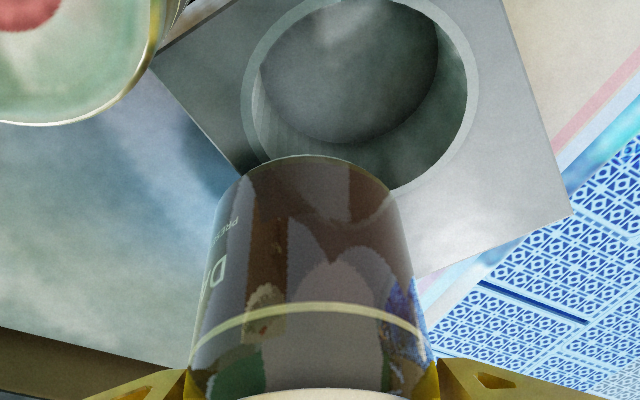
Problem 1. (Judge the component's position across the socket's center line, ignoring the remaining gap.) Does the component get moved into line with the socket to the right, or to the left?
right
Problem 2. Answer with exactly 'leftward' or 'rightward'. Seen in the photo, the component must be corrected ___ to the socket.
rightward
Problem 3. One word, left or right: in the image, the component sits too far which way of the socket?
left
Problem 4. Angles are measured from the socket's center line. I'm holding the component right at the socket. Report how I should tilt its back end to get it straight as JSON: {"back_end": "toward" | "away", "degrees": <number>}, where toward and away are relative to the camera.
{"back_end": "toward", "degrees": 6}
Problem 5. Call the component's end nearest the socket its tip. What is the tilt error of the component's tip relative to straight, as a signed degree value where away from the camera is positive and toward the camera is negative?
-6°
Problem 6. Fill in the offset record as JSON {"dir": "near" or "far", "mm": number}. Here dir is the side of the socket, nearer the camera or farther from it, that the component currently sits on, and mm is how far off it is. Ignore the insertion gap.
{"dir": "far", "mm": 27.7}
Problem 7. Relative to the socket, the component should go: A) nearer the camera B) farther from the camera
A
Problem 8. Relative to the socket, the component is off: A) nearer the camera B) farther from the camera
B
